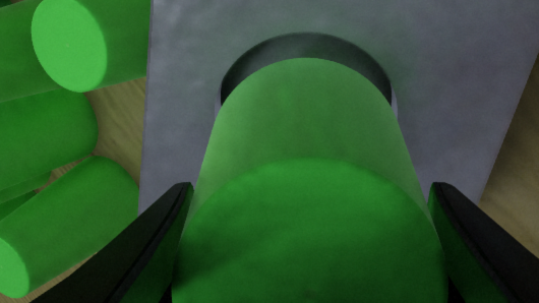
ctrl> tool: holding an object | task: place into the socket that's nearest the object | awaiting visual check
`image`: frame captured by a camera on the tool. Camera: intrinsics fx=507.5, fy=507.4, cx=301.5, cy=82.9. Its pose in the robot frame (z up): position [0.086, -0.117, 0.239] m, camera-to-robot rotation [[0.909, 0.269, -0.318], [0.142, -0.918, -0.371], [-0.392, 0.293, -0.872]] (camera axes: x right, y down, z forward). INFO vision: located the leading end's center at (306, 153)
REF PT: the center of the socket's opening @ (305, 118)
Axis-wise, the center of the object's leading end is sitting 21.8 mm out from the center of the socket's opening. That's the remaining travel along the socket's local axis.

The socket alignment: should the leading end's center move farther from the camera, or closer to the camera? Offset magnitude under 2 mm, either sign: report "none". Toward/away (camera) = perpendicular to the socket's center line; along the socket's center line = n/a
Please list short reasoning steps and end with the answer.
Leading end at (306, 153), socket at (305, 118)
Gap along the axis ≈ 21.8 mm
Pushed straight in, it lands at (306, 121)
Its miss has a component of 2.4 px farther from the camera
Scale that way ≈ 2.48 px/mm
Offset = 2.4 / 2.48 = 1.0 mm
=> none

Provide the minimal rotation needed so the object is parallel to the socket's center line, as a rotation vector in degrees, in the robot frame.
[16, 2, -7]

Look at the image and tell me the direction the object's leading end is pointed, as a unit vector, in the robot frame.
[-0.35, -0.26, -0.90]

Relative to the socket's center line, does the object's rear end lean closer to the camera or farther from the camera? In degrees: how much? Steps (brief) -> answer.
Leading end at (306, 153)
50 mm back along its center line: (307, 211)
If it were straight, that would be at (305, 271)
The difference has a component of 52.4 px closer to the camera
At about 3.5 px/mm, that's 52.4 / 3.5 = 15.0 mm
Its rear end leans asin(15.0 / 50) = 17° that way, so its leading end points farther from the camera
=> Closer, 17°
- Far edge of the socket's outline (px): (305, 194)
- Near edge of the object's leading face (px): (306, 57)
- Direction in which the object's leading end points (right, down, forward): [0.00, -0.12, 0.99]
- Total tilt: 17°
